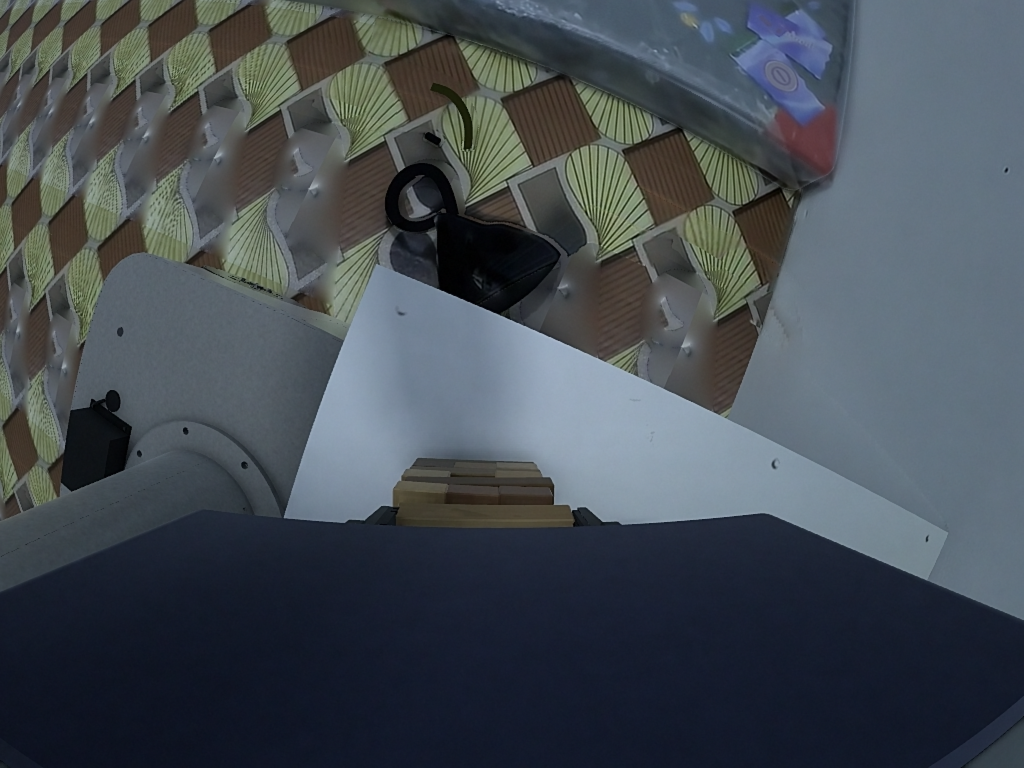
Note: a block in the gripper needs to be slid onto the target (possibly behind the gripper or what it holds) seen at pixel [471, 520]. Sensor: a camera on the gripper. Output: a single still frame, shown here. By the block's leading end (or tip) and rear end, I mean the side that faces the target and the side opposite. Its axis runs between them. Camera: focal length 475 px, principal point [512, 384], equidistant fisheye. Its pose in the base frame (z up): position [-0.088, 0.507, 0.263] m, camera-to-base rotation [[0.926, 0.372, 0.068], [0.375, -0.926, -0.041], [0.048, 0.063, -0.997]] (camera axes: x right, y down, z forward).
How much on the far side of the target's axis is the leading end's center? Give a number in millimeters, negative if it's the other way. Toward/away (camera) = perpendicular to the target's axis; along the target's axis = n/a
0

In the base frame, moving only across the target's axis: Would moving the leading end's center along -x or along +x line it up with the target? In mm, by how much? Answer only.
-x, 5 mm

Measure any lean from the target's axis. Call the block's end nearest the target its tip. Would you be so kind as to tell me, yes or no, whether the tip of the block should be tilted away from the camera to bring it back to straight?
Yes

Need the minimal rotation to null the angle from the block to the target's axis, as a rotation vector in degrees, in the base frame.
[-7, -3, 0]

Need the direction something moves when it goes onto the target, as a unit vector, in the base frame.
[0.00, 0.00, -1.00]

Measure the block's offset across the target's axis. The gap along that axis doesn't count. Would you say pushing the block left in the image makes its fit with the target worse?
No

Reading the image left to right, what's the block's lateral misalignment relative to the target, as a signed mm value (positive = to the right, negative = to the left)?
+5 mm

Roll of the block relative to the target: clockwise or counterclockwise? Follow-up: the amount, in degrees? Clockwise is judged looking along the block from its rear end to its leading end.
counterclockwise, 1 degree

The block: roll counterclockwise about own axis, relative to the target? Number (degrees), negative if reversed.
1

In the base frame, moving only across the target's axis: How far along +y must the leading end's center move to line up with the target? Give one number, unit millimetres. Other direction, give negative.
-1

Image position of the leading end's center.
[483, 528]

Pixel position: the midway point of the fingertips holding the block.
[483, 528]

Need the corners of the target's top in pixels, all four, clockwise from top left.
[444, 492], [500, 494], [497, 546], [444, 544]

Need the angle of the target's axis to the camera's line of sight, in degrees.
20 degrees

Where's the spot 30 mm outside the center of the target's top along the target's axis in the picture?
[468, 549]

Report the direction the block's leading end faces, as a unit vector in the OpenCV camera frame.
[-0.05, -0.20, 0.98]

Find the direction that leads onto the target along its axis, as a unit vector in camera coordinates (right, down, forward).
[-0.05, -0.06, 1.00]

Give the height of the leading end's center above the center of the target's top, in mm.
8 mm

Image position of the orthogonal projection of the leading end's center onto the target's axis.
[470, 526]

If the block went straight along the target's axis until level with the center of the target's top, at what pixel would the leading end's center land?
[484, 522]
